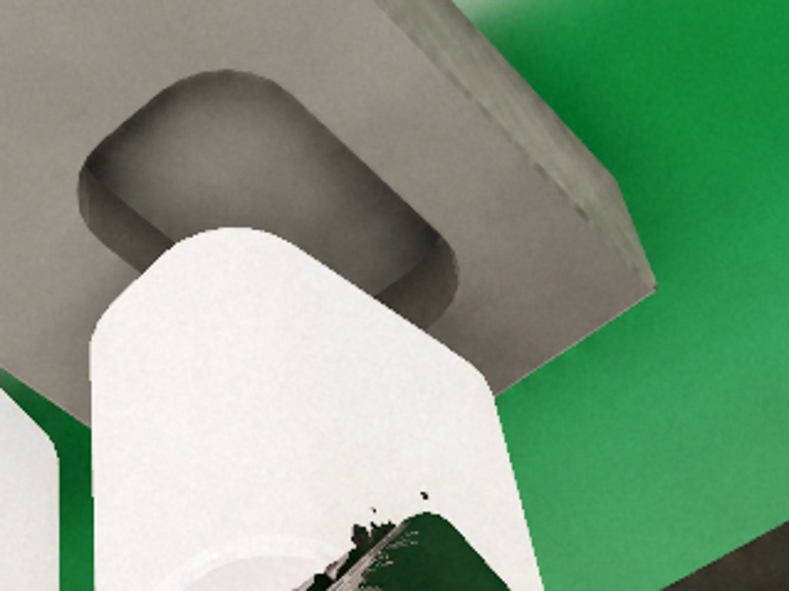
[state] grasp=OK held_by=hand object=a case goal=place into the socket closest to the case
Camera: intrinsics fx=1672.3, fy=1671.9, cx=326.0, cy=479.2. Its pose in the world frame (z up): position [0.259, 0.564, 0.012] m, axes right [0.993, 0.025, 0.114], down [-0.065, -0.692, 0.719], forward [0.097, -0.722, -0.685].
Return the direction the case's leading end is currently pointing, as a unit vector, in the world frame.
[0.00, 0.00, -1.00]
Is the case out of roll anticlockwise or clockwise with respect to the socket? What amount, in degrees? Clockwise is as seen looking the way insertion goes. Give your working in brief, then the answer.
Across its leading end, its midline runs from (216, 447) to (384, 300)
Matched to the socket, that would run from (206, 440) to (394, 308)
So it's rolled about 7° anticlockwise
Final answer: anticlockwise, 7°
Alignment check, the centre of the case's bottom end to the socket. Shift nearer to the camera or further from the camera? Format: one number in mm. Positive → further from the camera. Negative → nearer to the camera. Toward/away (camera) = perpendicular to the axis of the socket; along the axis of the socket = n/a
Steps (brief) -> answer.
Leading end at (297, 376), socket at (275, 240)
Gap along the axis ≈ 15.7 mm
Pushed straight in, it lands at (283, 283)
Its miss has a component of 43.2 px further from the camera
Scale that way ≈ 6.97 px/mm
Offset = 43.2 / 6.97 = 6.2 mm
Final answer: -6.2
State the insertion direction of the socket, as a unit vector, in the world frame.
[0.00, 0.00, -1.00]
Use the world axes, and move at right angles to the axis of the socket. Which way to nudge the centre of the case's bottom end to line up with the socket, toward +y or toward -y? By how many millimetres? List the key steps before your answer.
Move to the right ≈ -0.2 mm, along [0.99, 0.12, 0.00]
Move further from the camera ≈ -6.2 mm, along [0.12, -0.99, 0.00]
y: -0.2 × 0.12 + -6.2 × -0.99 = 6.1 mm
Final answer: +y, 6.1 mm
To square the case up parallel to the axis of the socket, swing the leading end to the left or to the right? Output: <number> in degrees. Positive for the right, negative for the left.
0
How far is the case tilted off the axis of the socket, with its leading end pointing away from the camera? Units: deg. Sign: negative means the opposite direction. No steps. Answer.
0
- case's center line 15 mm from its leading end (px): (312, 477)
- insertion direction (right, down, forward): [-0.11, -0.72, 0.69]
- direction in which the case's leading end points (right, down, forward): [-0.11, -0.72, 0.69]
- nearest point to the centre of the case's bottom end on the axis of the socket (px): (289, 333)
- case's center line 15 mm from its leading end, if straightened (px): (312, 477)
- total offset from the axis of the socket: 6.2 mm
